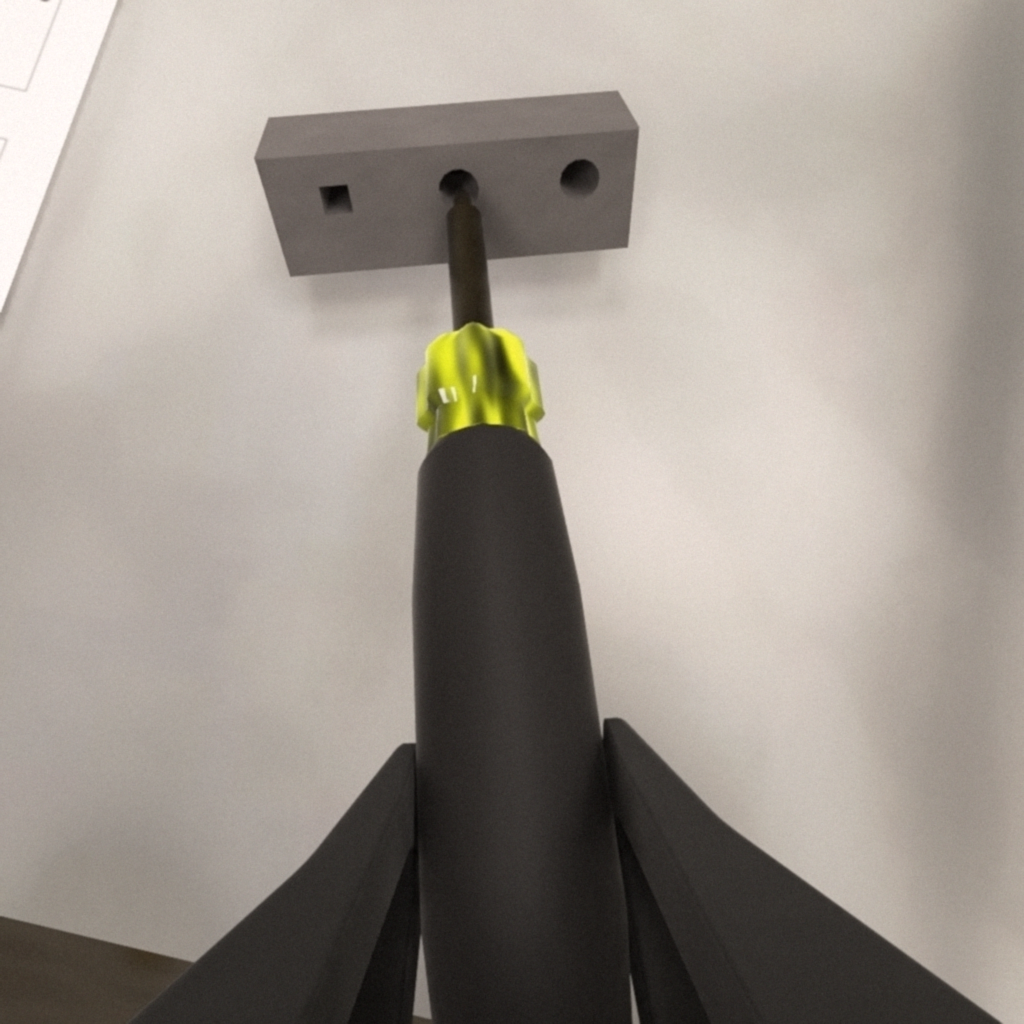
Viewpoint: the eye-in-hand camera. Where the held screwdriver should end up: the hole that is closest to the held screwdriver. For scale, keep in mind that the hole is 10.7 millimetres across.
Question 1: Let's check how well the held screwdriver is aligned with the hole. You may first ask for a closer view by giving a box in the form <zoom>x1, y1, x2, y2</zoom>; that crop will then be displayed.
<zoom>380, 100, 540, 260</zoom>
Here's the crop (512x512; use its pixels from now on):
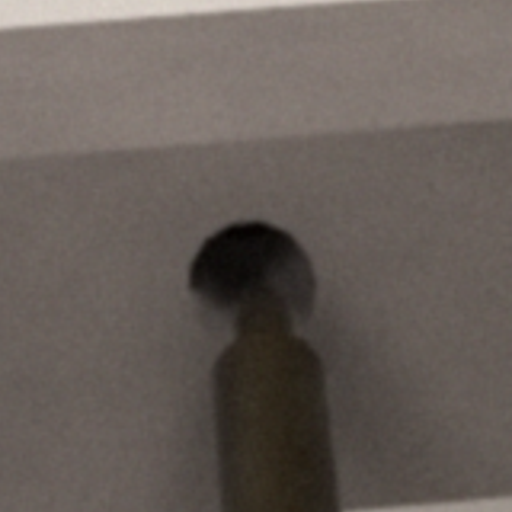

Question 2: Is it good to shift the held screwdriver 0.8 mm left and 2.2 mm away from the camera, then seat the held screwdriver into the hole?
Not yet. Tilt the held screwdriver's back end 10 deg towards the camera, pivoting on its leading end. Then make that move, and slide it straight in.
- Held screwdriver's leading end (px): [259, 266]
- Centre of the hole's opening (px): [252, 287]
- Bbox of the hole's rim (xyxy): [187, 221, 317, 351]
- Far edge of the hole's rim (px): [259, 352]
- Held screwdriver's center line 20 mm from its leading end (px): [272, 425]
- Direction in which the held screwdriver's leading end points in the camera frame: [-0.09, -0.85, 0.52]
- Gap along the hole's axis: 1.3 mm
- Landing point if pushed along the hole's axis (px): [258, 259]
